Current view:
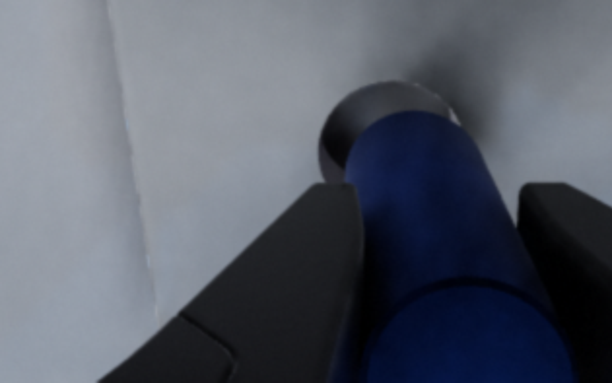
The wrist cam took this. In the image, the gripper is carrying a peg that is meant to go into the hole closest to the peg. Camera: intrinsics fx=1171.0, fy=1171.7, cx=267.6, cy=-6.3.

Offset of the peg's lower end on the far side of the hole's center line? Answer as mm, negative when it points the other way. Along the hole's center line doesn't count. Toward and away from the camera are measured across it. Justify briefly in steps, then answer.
Leading end at (414, 175), hole at (391, 151)
Gap along the axis ≈ 5.7 mm
Pushed straight in, it lands at (410, 160)
Its miss has a component of 12.9 px away from the camera
Scale that way ≈ 8.11 px/mm
Offset = 12.9 / 8.11 = 1.6 mm
Answer: 1.6
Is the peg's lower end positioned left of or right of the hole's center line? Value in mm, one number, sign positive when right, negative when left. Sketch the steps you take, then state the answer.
Leading end at (414, 175), hole at (391, 151)
Gap along the axis ≈ 5.7 mm
Pushed straight in, it lands at (410, 160)
Its miss has a component of 17.1 px right
Scale that way ≈ 8.44 px/mm
Offset = 17.1 / 8.44 = 2.0 mm
Answer: 2.0
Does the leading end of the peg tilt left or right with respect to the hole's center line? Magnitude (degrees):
0 degrees
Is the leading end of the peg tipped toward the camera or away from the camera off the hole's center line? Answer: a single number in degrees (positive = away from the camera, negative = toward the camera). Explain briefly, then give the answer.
If it were straight, the peg would be seen about 19° from end-on
It's seen about 18° from end-on
Its rear end leans 19 - 18 = 1° toward the camera, so its leading end points away from the camera
Answer: 1
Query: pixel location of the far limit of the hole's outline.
(407, 218)
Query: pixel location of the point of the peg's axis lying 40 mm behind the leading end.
(456, 326)
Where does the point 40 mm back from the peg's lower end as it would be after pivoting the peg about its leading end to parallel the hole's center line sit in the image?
(458, 336)
